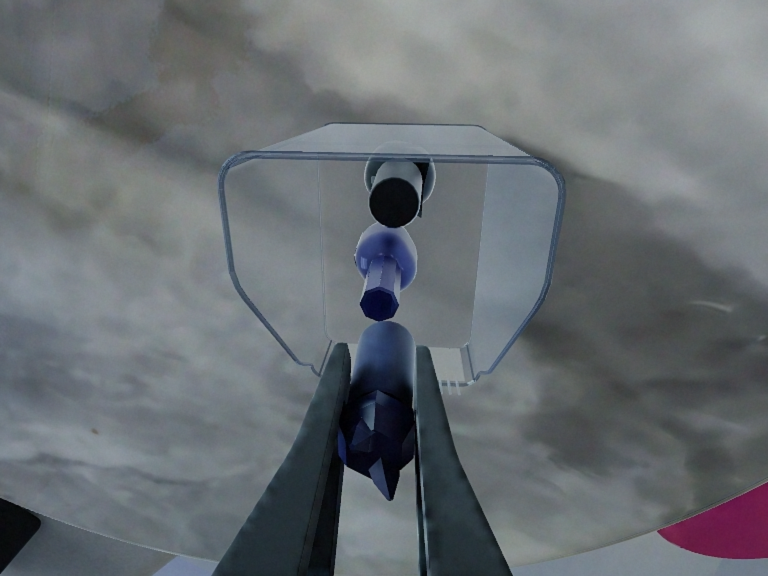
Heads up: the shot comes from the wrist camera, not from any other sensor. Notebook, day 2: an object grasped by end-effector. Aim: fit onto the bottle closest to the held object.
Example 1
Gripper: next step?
Shift the object 5 mm to the left and 5 mm toward the viewer. Then slide it straight on.
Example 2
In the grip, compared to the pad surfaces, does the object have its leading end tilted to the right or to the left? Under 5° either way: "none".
none
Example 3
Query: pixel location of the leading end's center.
[386, 346]
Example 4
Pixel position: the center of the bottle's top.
[379, 304]
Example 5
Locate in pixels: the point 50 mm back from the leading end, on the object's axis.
[375, 441]
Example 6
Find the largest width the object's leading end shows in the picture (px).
57 px
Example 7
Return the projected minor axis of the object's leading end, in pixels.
50 px
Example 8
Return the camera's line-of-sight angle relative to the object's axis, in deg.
29.5°
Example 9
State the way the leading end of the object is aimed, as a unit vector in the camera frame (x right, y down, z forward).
[0.06, -0.37, 0.93]
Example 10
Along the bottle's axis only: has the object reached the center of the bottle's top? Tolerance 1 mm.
No
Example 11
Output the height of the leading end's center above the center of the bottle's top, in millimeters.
23 mm
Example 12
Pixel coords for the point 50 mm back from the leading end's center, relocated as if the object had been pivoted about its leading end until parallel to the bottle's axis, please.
[374, 445]
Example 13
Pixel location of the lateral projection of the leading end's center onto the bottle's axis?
[374, 332]
